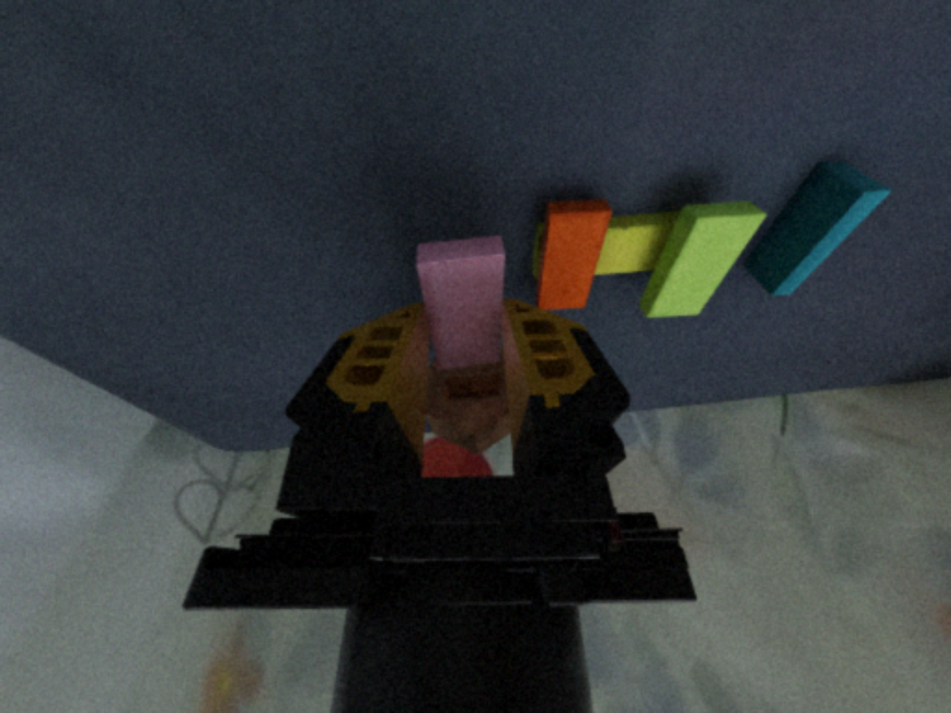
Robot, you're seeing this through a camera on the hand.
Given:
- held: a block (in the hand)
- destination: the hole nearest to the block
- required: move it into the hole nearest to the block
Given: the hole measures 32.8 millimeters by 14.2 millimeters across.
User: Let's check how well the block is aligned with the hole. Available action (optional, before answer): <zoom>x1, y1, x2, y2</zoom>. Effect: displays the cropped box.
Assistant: <zoom>340, 210, 570, 440</zoom>
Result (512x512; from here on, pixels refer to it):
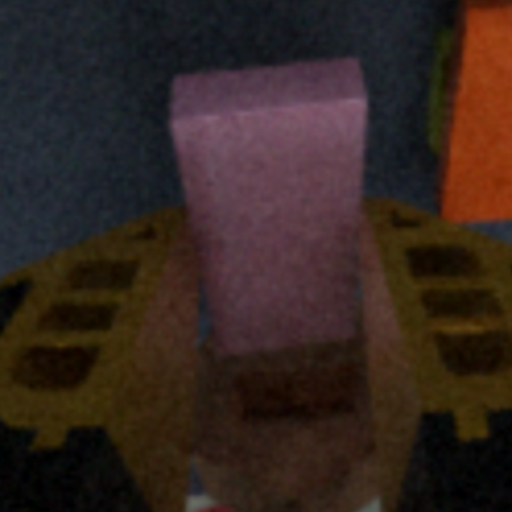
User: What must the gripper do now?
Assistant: Turn the block 5° clockwise, as seen from its tail end. Then slide it straight in.
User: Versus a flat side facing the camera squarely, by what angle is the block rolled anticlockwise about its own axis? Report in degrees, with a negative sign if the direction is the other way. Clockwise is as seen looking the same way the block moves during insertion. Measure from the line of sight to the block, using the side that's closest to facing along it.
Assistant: 4
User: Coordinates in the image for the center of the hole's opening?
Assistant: (294, 392)
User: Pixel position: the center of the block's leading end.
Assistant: (285, 328)
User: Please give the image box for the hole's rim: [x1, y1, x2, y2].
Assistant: [230, 364, 360, 421]
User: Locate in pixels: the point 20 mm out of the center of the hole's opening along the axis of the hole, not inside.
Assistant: (289, 347)
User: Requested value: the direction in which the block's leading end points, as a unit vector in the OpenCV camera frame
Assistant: [0.03, 0.61, 0.79]
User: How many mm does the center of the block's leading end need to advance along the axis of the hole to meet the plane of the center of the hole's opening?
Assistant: 27 mm
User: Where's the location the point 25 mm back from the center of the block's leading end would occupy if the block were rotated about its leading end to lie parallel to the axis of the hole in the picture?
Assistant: (276, 253)
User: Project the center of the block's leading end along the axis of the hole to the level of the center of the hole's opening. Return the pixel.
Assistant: (293, 391)
